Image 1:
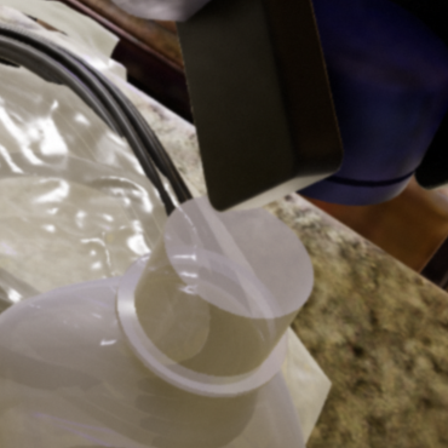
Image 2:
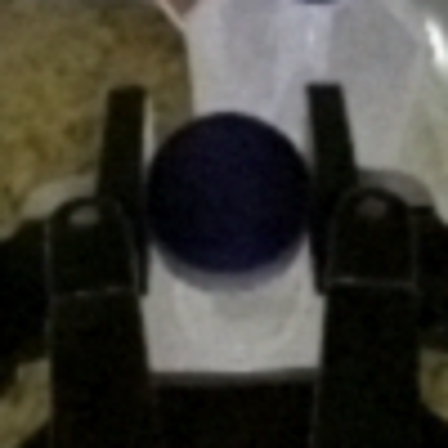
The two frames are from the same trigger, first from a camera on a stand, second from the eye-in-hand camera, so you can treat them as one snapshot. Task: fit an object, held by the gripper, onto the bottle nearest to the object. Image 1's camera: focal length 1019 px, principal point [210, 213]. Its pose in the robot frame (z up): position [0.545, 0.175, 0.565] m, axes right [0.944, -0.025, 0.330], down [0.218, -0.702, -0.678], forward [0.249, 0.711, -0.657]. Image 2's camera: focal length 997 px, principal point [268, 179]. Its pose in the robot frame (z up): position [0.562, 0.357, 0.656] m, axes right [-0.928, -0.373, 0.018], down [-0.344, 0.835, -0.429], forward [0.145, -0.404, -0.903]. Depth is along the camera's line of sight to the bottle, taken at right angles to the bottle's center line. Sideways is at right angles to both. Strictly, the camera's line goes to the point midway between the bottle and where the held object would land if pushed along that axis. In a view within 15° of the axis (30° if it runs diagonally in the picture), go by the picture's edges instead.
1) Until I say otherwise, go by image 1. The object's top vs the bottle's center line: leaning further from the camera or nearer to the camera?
further
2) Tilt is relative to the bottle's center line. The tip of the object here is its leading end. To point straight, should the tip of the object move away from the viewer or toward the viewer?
away
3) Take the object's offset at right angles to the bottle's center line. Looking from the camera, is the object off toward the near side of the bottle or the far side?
Far side
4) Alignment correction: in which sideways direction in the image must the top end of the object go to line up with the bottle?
Right
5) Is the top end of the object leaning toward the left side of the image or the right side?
Left side
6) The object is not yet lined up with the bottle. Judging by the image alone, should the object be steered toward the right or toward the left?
Toward the left
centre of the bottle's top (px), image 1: [240, 253]
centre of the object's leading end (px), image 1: [312, 138]
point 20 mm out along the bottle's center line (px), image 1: [287, 165]
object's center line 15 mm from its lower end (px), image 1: [349, 51]
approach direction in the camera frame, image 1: [-0.33, 0.68, 0.66]
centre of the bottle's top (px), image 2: [240, 263]
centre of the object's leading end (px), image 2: [228, 218]
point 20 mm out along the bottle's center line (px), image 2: [240, 227]
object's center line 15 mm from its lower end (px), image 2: [227, 194]
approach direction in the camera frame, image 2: [-0.02, 0.43, 0.90]
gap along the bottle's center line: 25.3 mm
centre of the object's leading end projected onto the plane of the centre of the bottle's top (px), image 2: [230, 264]
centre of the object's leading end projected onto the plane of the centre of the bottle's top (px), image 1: [250, 251]
